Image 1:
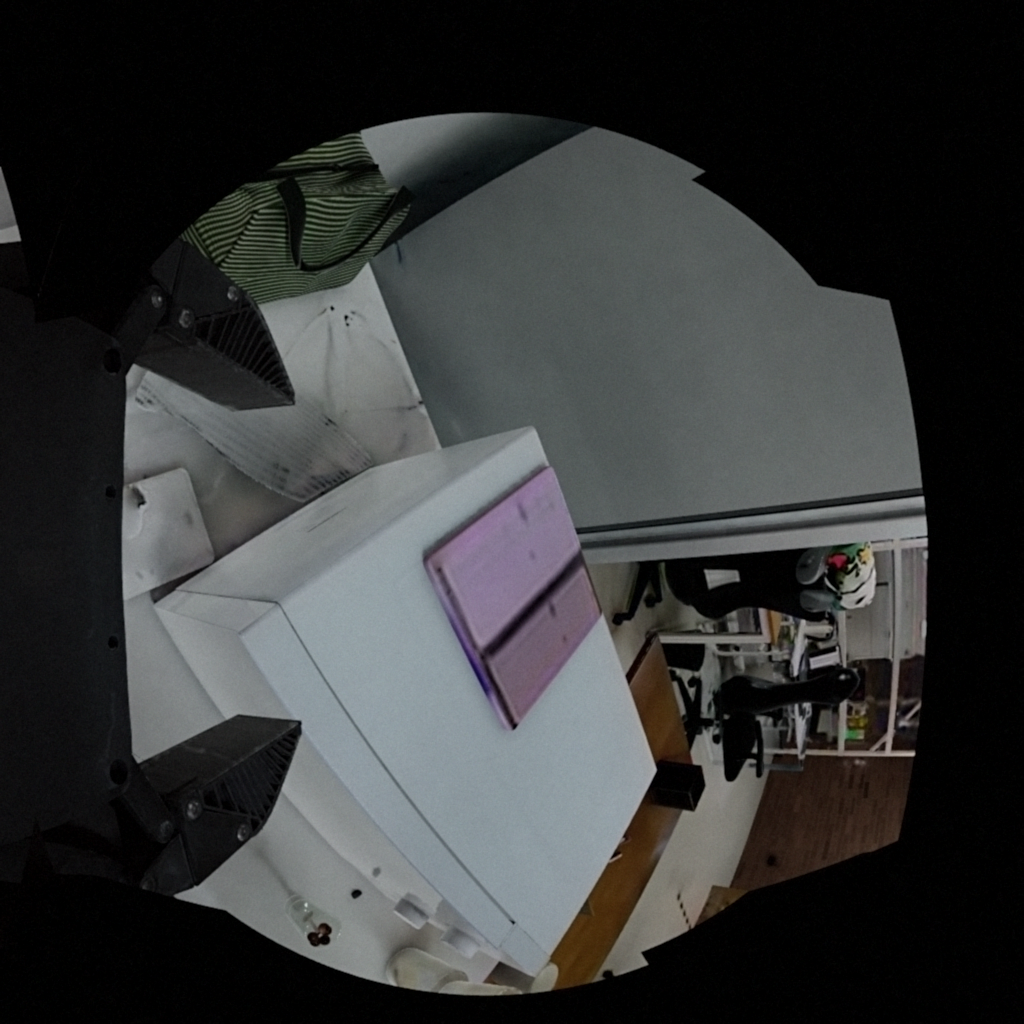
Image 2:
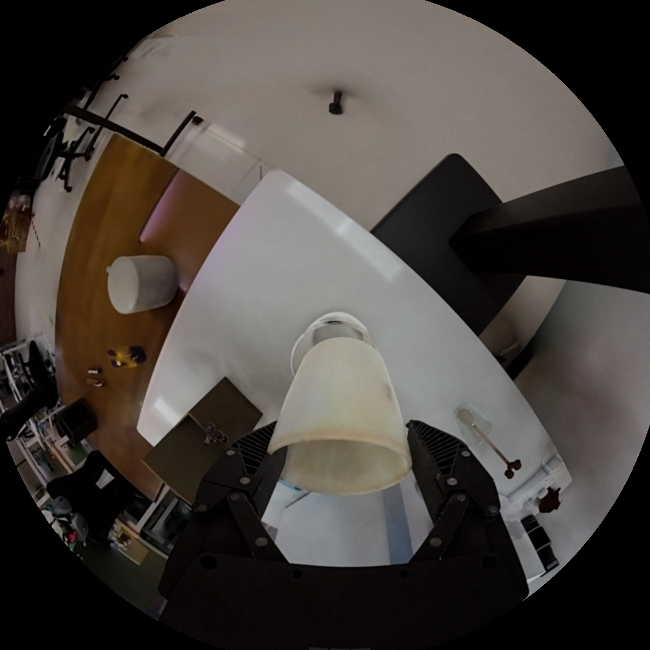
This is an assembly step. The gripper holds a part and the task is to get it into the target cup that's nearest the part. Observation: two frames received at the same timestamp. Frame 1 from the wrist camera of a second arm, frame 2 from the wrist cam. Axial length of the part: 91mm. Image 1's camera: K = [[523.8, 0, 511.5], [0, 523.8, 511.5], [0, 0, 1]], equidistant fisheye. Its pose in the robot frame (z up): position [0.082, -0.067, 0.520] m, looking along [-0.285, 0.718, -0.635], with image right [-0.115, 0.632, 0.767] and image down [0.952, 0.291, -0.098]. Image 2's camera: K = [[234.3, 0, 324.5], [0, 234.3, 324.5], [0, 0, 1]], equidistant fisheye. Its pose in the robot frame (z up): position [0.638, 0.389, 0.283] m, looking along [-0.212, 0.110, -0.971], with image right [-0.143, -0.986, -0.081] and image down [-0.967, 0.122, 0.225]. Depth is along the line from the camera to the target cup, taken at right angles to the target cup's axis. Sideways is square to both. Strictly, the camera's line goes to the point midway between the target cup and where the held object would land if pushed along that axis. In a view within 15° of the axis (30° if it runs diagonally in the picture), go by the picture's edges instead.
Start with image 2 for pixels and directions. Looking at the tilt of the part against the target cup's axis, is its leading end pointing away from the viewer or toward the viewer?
Toward
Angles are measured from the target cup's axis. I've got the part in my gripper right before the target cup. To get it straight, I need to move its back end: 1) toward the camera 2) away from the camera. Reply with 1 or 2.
1
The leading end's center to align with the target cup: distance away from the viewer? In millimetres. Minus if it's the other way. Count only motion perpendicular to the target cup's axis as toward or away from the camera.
4.1
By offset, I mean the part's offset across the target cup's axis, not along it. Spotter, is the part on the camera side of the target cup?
Yes
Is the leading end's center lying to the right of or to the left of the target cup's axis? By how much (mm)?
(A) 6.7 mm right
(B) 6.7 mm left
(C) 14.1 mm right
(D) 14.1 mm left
A
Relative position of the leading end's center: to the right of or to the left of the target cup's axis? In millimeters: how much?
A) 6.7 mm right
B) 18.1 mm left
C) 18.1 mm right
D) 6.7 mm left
A
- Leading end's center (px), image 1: (451, 1002)
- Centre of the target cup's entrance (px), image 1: (448, 994)
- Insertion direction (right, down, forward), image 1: [-0.77, 0.10, 0.63]
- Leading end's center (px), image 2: (343, 369)
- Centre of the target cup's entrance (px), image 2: (335, 366)
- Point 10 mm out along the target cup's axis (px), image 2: (334, 371)
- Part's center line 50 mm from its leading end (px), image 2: (340, 418)
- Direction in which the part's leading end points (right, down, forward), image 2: [0.09, -0.50, 0.86]
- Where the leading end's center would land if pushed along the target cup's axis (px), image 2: (343, 362)
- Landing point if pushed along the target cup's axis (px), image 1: (443, 997)
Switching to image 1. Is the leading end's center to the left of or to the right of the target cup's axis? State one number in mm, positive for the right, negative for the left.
-7.2
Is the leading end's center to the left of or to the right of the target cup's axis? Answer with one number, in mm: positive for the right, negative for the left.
-7.2
